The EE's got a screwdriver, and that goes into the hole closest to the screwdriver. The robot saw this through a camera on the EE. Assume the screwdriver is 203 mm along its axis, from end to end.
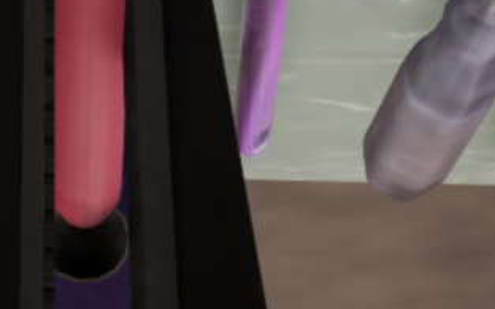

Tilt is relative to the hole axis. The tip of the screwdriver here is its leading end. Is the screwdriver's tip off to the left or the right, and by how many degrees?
The right, 2.2°

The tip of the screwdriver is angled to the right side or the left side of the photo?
It is angled to the right side.

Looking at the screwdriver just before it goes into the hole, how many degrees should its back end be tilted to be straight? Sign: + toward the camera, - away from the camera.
+9.9°

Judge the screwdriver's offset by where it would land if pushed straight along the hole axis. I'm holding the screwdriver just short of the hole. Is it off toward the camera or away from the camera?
It's off away from the camera.
